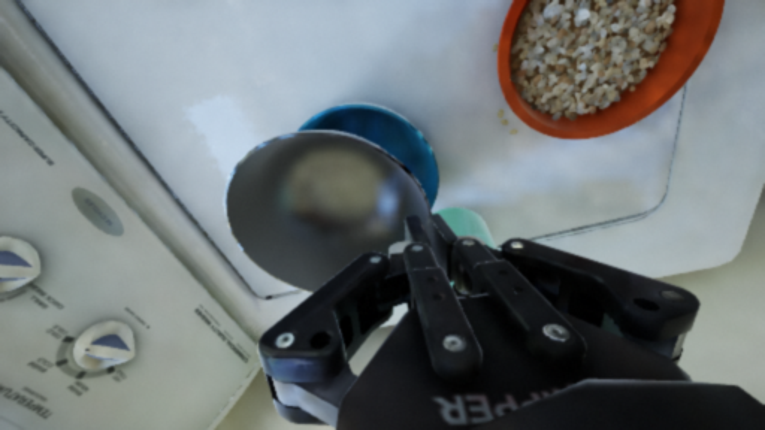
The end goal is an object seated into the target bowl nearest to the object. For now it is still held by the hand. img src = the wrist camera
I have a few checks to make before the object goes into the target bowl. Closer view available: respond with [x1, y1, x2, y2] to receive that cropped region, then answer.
[110, 0, 480, 370]
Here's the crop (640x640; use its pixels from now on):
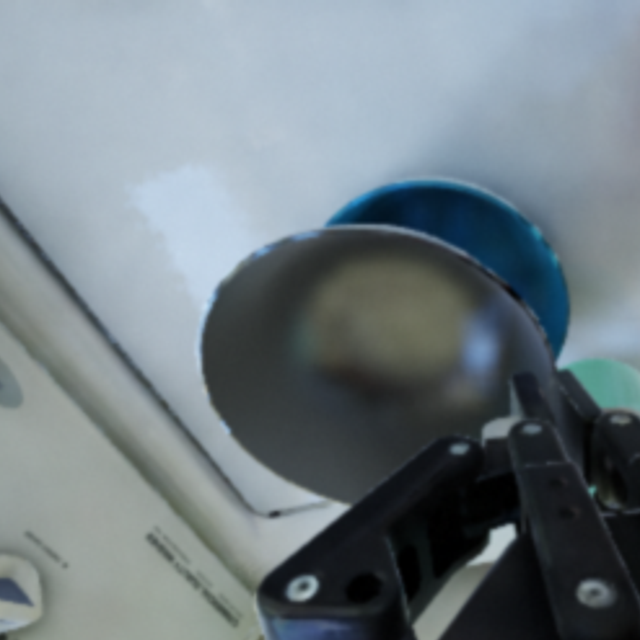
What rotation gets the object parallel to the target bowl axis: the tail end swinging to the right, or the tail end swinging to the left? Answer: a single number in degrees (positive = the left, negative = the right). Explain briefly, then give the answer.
Leading end at (396, 327)
50 mm back along its center line: (376, 399)
If it were straight, that would be at (371, 397)
The difference has a component of 4.7 px to the right
At about 3.03 px/mm, that's 4.7 / 3.03 = 1.6 mm
Its tail end leans asin(1.6 / 50) = 2° that way, so its leading end points to the left
So: +2
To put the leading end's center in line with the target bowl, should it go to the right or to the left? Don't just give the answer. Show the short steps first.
Leading end at (396, 327), target bowl at (435, 316)
Gap along the axis ≈ 4.2 mm
Pushed straight in, it lands at (398, 322)
Its miss has a component of 34.1 px to the left
Scale that way ≈ 2.41 px/mm
Offset = 34.1 / 2.41 = 14.1 mm
So: right
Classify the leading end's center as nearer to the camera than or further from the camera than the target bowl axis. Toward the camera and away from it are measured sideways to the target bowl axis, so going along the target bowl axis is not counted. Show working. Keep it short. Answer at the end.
Leading end at (396, 327), target bowl at (435, 316)
Gap along the axis ≈ 4.2 mm
Pushed straight in, it lands at (398, 322)
Its miss has a component of 16.1 px further from the camera
Scale that way ≈ 2.1 px/mm
Offset = 16.1 / 2.1 = 7.7 mm
So: further
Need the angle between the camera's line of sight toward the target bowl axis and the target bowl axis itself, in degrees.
28 deg
